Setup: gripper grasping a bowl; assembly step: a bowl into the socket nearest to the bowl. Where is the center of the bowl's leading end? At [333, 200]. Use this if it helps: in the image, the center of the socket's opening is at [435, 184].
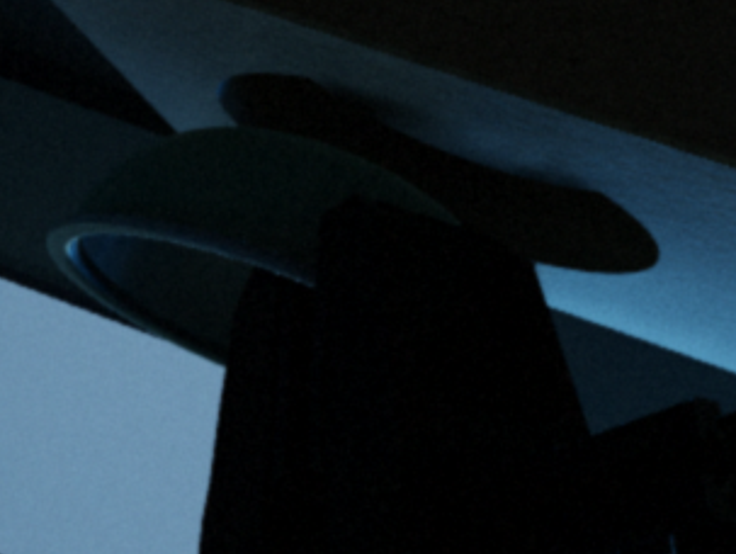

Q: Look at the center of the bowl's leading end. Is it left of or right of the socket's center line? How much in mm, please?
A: 13.5 mm left

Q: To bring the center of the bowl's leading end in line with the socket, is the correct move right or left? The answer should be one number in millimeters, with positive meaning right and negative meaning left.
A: 13.5

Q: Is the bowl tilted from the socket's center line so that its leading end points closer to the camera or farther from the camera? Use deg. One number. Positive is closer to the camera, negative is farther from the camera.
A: -10

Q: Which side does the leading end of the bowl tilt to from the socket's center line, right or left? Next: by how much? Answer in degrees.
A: 0 deg

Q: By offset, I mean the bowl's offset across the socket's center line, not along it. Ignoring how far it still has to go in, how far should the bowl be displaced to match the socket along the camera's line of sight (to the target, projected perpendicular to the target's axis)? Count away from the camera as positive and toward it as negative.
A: -13.0 mm

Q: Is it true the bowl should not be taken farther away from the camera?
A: Yes
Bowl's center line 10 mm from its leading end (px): [310, 256]
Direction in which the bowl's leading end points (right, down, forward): [0.32, -0.88, 0.36]
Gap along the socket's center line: 5.4 mm
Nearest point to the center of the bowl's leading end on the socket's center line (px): [422, 218]
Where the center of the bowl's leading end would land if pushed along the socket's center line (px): [345, 169]
